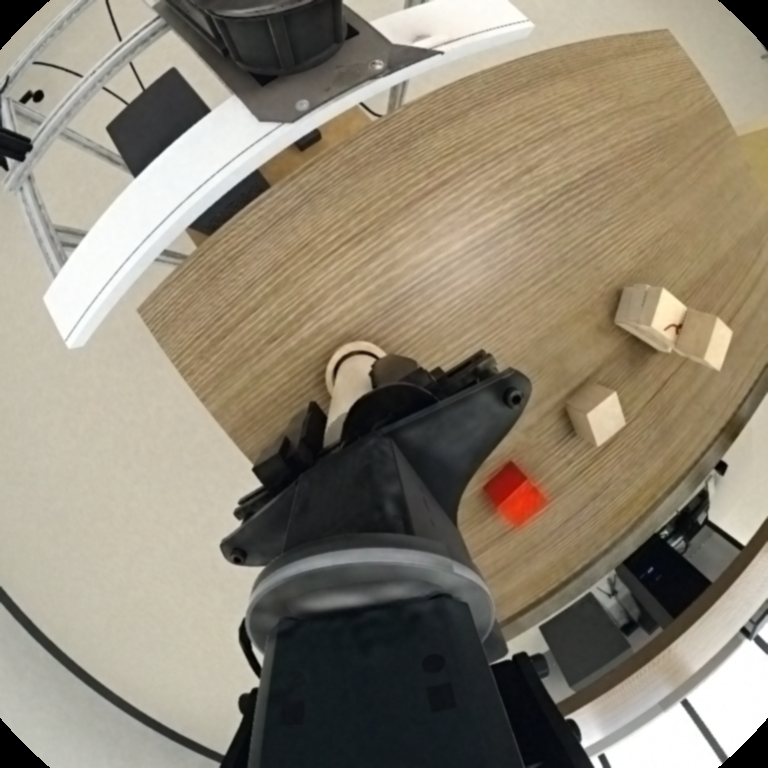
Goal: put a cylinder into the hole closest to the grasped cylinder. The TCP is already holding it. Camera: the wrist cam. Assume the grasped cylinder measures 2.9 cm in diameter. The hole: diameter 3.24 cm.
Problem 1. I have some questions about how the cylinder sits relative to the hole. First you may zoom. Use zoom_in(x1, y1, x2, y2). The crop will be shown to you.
zoom_in(290, 300, 420, 430)
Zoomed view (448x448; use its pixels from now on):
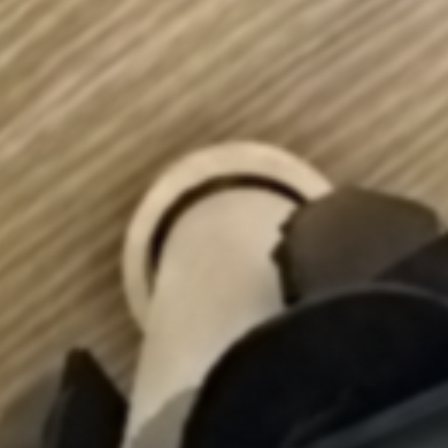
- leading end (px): (245, 272)
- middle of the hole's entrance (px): (241, 269)
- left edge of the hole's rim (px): (144, 270)
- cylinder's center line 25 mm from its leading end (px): (247, 315)
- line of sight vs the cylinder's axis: 15.0°
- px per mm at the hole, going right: 5.9
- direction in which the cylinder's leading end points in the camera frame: [-0.08, -0.27, 0.96]

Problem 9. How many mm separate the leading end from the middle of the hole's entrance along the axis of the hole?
Can't tell exactly from nearly end-on: roughly 0 to 16 mm. A side view would settle it.
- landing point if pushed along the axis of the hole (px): (245, 269)
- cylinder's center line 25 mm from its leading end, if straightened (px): (245, 305)

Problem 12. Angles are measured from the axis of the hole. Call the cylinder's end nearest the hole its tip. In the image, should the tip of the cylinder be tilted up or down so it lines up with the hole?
down

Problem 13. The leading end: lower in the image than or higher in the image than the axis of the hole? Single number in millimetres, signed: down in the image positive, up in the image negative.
0
